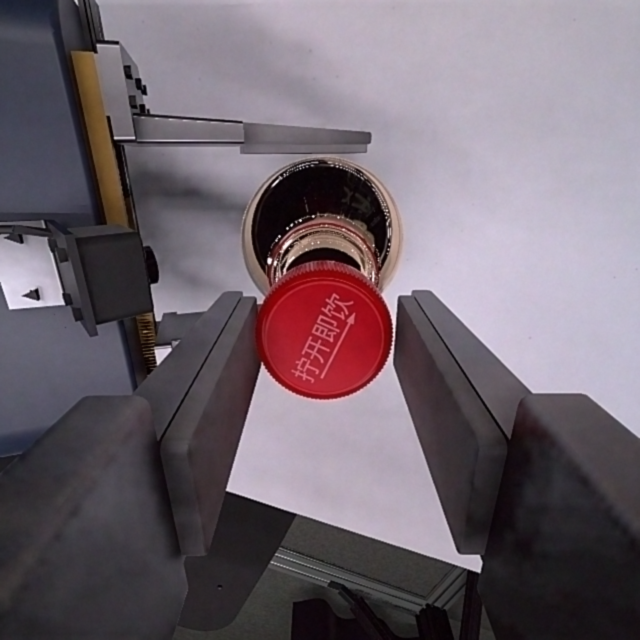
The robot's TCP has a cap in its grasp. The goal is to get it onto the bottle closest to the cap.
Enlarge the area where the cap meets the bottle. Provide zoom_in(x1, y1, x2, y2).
zoom_in(230, 130, 480, 380)
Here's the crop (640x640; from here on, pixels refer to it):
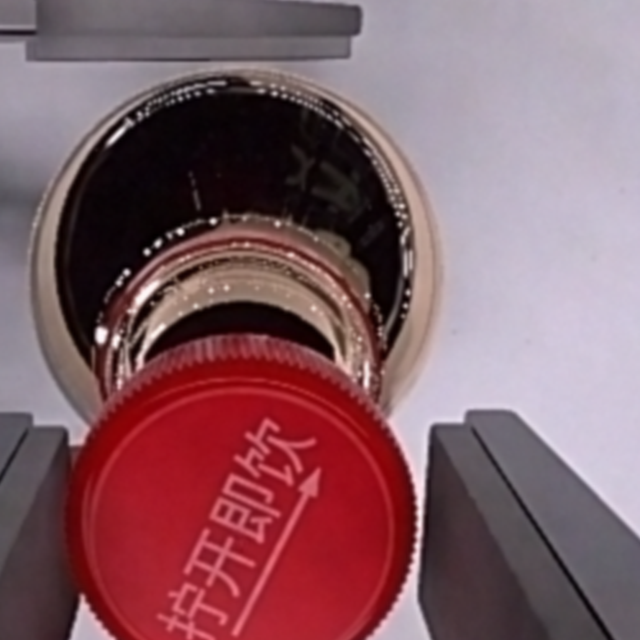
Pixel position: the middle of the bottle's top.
[241, 413]
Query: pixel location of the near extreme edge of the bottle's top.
[236, 281]
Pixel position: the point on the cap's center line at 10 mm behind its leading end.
[241, 527]
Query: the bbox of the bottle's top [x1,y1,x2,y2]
[111, 283, 372, 532]
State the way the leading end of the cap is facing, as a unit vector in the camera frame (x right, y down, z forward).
[0.00, -0.28, 0.96]
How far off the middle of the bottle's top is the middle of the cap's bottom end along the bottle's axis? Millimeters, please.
5.6 mm
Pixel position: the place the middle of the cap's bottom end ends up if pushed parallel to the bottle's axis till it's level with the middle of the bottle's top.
[239, 471]
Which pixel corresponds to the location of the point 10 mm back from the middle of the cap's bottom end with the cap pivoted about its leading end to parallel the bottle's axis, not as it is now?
[241, 539]
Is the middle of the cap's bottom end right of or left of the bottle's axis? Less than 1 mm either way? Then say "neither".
neither
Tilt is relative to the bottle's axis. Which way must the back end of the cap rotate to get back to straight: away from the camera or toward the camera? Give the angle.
Away from the camera, 5.9°
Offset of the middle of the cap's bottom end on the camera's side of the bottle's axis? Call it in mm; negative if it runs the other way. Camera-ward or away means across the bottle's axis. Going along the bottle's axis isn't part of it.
-6.0
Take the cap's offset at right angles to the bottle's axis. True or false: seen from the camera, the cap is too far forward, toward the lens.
False
